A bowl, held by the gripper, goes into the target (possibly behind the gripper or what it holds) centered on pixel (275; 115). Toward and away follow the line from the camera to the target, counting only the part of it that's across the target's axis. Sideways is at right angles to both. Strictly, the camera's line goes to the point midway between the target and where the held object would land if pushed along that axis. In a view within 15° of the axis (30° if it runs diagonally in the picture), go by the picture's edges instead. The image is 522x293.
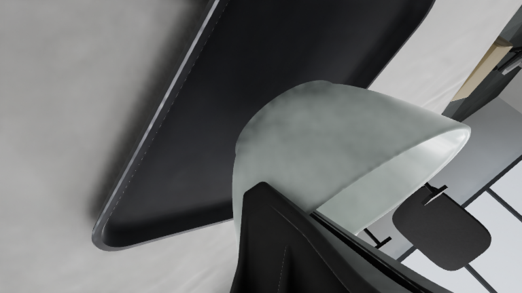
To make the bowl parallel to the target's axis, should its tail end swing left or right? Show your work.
Leading end at (287, 125)
50 mm back along its center line: (345, 204)
If it were straight, that would be at (354, 197)
The difference has a component of 11.1 px left
At about 2.18 px/mm, that's 11.1 / 2.18 = 5.1 mm
Its tail end leans asin(5.1 / 50) = 6° that way, so its leading end points right
=> Right

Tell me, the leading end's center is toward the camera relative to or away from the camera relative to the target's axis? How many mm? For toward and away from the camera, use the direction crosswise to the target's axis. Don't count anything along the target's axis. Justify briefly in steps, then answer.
Leading end at (287, 125), target at (275, 115)
Gap along the axis ≈ 12.8 mm
Pushed straight in, it lands at (273, 109)
Its miss has a component of 5.9 px toward the camera
Scale that way ≈ 0.87 px/mm
Offset = 5.9 / 0.87 = 6.8 mm
=> Toward, 6.8 mm

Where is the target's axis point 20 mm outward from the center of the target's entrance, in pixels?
(298, 139)
